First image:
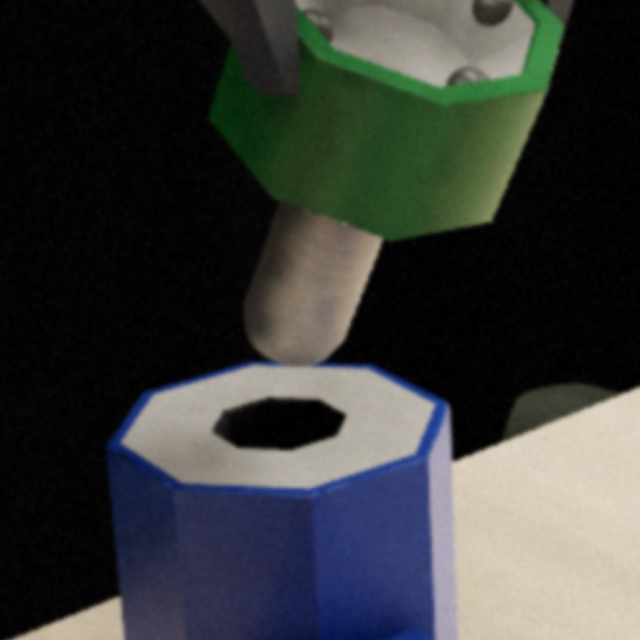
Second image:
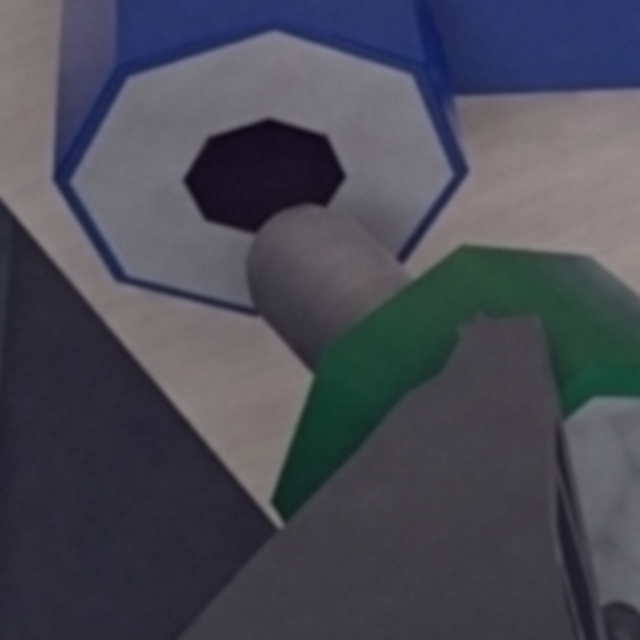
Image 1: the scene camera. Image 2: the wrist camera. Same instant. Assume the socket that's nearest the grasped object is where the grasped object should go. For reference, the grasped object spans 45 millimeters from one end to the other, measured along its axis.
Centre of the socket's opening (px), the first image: (279, 422)
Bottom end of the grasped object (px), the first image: (288, 338)
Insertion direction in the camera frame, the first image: [0.06, 0.93, 0.37]
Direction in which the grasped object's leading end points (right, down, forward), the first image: [-0.26, 0.72, 0.64]
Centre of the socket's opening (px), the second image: (264, 178)
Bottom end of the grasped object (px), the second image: (293, 253)
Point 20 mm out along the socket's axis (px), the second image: (277, 344)
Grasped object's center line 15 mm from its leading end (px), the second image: (376, 338)
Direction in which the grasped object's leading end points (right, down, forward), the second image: [-0.52, -0.33, 0.79]
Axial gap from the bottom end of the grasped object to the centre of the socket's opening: 11 mm
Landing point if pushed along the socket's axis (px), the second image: (285, 168)
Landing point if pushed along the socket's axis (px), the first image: (293, 428)
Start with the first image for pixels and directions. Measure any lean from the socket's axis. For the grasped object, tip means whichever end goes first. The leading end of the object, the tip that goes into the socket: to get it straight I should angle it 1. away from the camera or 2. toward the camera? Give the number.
2
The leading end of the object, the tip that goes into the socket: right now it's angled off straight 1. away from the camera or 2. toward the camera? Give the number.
1
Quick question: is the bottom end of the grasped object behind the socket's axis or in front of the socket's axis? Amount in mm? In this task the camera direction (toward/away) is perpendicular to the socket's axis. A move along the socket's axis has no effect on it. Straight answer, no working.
2 mm in front
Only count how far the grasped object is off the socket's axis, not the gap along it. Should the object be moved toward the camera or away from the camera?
away from the camera
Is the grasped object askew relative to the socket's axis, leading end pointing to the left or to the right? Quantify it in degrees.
18° left
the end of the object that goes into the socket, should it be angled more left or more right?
right
